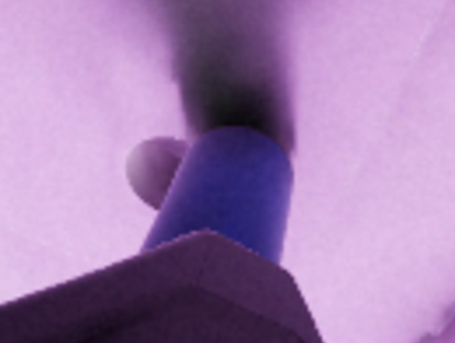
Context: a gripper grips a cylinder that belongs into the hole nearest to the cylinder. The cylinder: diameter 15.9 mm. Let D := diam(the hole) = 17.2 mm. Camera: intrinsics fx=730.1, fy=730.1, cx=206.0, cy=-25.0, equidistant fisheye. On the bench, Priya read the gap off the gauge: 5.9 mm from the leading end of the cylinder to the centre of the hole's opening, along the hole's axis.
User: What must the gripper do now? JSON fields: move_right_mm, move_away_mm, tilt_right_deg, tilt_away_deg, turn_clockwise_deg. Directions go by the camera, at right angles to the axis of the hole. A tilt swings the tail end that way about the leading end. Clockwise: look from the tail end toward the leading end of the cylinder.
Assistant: {"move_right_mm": -8.3, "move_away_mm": 11.4, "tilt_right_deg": 0, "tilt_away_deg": 15, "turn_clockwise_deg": 0}

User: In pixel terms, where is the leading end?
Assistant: (237, 175)

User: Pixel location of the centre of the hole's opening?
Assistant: (176, 180)

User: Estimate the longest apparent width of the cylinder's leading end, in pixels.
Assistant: 112 px

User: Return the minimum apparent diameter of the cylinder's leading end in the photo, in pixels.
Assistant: 97 px

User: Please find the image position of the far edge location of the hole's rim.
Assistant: (164, 214)

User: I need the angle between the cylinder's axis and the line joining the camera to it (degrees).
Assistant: 29 degrees

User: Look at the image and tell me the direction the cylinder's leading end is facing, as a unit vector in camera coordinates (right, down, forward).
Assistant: [0.18, -0.21, 0.96]

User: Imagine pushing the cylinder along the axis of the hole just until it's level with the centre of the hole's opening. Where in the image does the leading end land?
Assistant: (246, 148)
